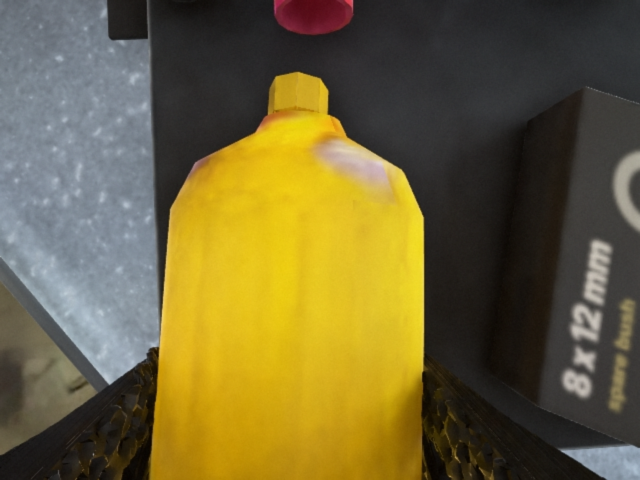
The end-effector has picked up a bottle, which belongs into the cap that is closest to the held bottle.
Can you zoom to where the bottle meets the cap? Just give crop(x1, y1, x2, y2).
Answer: crop(140, 0, 460, 320)
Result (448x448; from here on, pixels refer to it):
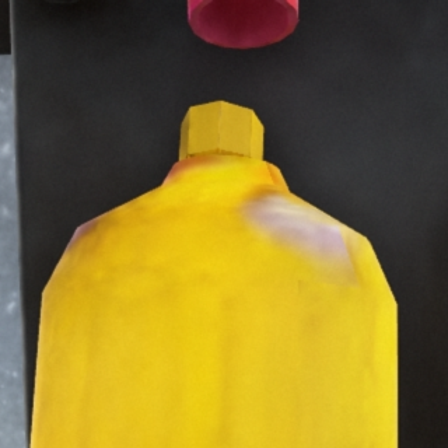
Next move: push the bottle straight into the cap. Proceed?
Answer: No. Tilt the bottle's back end 2.8 degrees right and 11.7 degrees away from the camera, pivoting on its leading end. Shift the bottle 4 mm right and 3 mm toward the camera. Then push it straight in.
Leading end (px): [222, 125]
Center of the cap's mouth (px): [243, 21]
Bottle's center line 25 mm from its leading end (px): [216, 253]
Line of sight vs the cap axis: 61.5 degrees
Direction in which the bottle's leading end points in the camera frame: [0.04, -0.99, 0.16]
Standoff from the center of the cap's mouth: 18 mm
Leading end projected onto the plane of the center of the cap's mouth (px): [221, 28]
